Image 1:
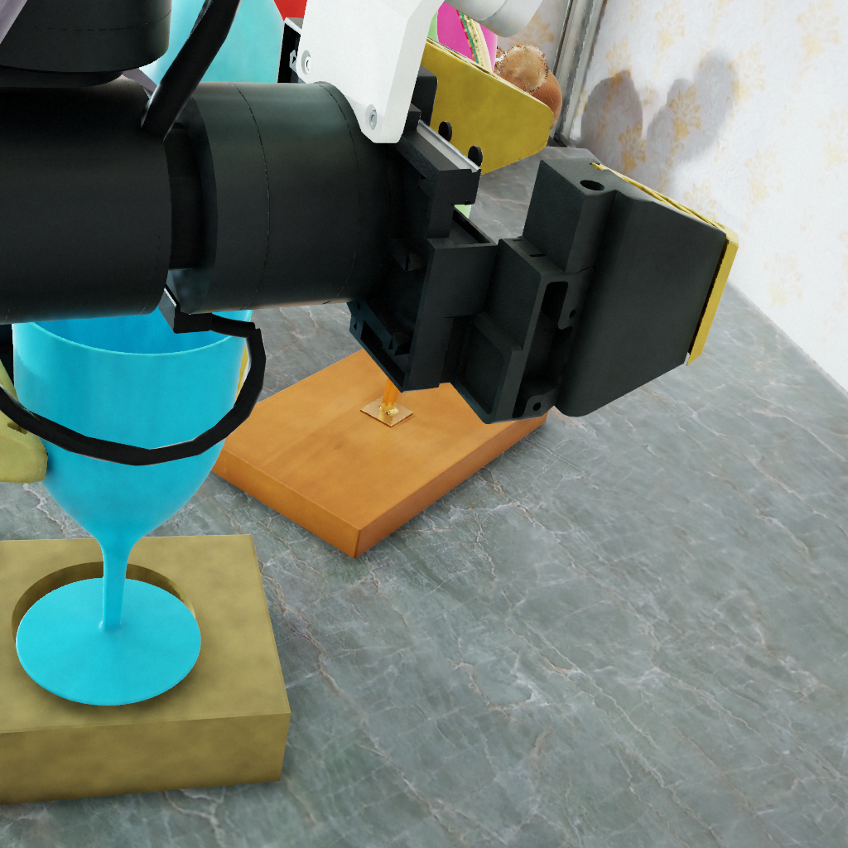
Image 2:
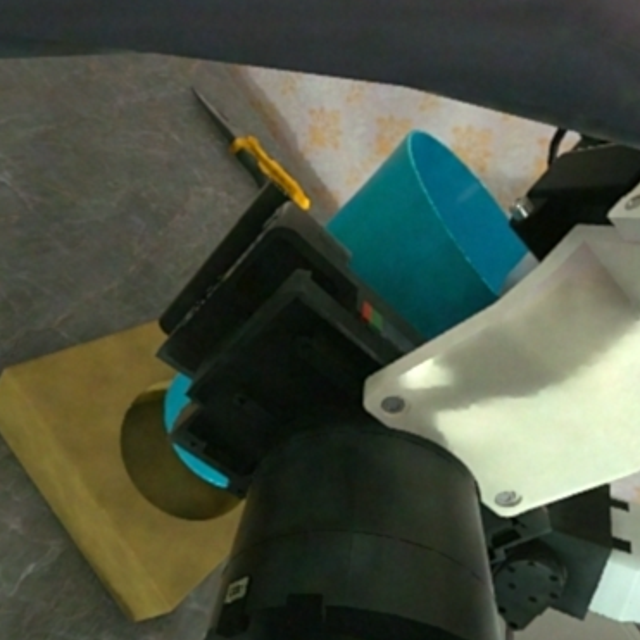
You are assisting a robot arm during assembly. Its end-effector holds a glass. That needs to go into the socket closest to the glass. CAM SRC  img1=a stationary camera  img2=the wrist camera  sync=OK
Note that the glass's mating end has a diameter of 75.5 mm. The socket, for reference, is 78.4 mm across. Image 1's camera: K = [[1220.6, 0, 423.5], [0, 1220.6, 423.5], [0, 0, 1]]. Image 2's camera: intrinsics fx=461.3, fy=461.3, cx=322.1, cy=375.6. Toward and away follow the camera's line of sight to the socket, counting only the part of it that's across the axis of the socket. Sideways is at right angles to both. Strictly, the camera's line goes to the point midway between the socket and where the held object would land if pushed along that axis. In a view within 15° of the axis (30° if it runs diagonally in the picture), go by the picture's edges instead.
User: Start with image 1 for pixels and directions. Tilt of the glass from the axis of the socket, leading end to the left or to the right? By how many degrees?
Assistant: 1° left
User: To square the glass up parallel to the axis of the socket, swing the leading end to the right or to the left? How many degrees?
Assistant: 1° right
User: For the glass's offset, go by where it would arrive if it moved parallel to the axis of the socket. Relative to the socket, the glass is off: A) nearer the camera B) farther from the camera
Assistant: A
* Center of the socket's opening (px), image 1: (105, 619)
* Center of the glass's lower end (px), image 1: (110, 639)
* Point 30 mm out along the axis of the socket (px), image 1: (107, 567)
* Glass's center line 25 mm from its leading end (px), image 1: (113, 595)
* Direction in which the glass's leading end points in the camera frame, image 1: [-0.18, 0.82, 0.54]
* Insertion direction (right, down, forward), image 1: [-0.17, 0.83, 0.54]
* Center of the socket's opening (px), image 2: (195, 446)
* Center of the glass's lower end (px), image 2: (229, 421)
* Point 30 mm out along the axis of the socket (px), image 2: (225, 424)
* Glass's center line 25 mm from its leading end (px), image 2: (254, 403)
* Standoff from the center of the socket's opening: 0.84 cm
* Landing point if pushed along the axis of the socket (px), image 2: (221, 427)
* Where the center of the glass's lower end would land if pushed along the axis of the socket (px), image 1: (109, 653)
